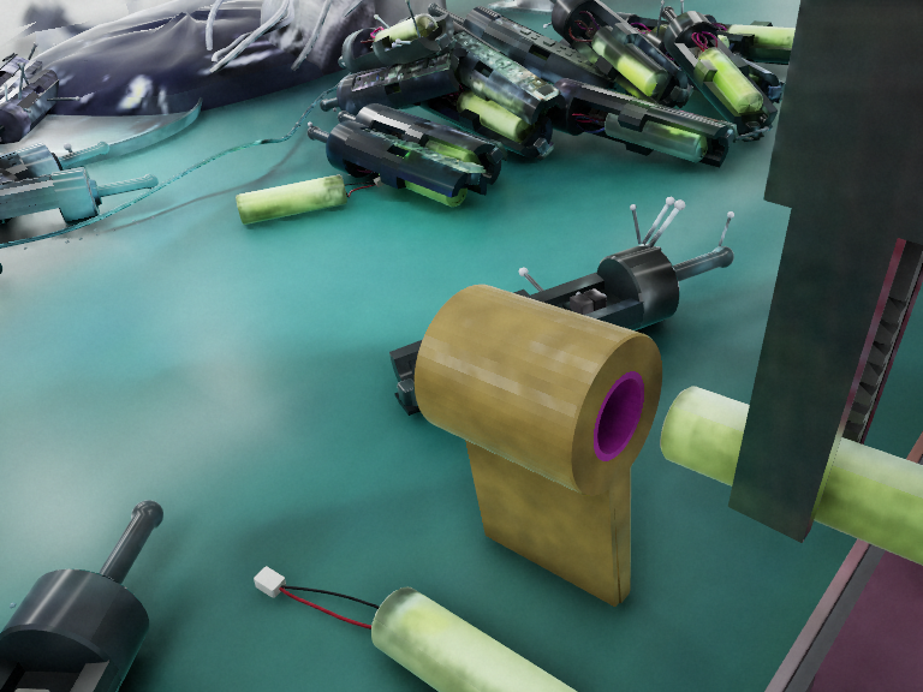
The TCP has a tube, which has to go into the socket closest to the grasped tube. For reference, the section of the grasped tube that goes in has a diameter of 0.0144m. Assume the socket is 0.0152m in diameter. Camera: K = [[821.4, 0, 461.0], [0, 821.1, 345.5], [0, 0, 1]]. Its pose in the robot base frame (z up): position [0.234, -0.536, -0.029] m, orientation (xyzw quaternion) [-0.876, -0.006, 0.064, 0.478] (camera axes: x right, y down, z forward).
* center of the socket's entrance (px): (619, 416)
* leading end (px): (676, 421)
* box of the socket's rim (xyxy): [597, 378, 640, 454]
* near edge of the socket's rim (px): (602, 410)
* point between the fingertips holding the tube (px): (798, 471)
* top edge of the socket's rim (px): (634, 379)
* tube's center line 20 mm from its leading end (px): (782, 461)
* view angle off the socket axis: 65 degrees
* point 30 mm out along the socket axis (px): (773, 476)
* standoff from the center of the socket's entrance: 10 mm
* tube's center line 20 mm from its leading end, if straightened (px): (782, 461)
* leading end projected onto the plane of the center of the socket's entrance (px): (628, 403)
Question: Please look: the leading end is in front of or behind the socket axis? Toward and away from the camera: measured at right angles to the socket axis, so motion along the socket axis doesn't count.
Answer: behind
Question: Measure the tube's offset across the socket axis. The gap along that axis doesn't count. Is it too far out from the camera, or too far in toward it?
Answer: Too far out from the camera, 2 mm.
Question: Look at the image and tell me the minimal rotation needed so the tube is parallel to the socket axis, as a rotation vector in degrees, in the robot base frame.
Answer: [0, 0, 0]
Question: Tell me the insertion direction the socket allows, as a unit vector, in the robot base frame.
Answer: [-0.80, 0.60, 0.00]
